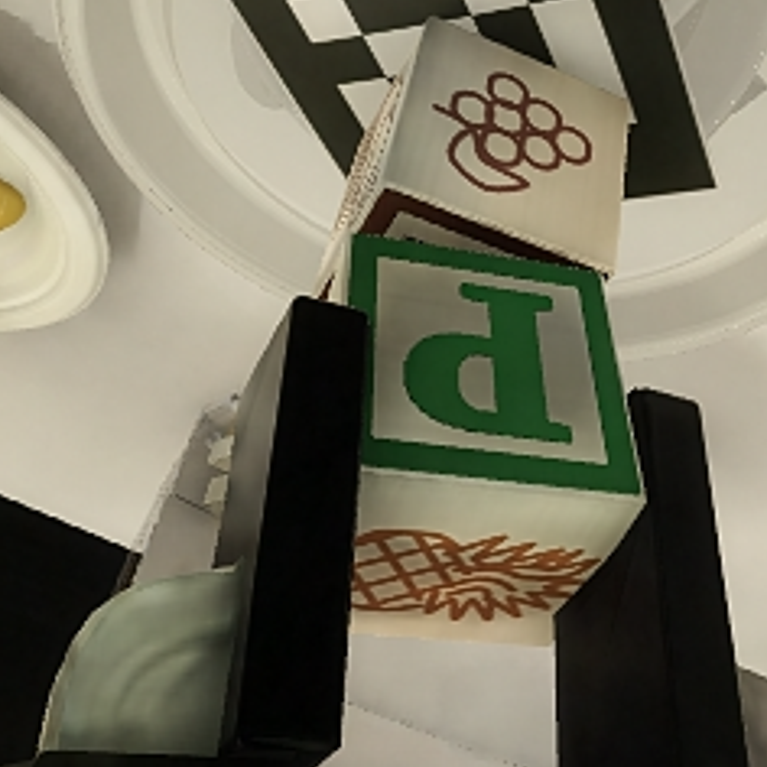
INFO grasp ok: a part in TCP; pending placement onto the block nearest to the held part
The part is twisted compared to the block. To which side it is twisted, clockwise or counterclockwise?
Counterclockwise

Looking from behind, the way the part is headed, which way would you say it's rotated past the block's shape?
Counterclockwise.

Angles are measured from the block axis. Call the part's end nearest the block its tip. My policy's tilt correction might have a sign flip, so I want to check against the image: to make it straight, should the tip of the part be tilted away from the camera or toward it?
The tip should be tilted toward the camera.

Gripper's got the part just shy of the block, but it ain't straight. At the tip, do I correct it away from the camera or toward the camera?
Toward

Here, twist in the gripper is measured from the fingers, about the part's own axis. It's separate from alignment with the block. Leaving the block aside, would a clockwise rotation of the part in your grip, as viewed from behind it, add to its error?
No

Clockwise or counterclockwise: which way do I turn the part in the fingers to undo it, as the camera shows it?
clockwise

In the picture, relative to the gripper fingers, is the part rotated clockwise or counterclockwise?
It's rotated counterclockwise.

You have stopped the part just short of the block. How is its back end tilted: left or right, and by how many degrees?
Right, 11°
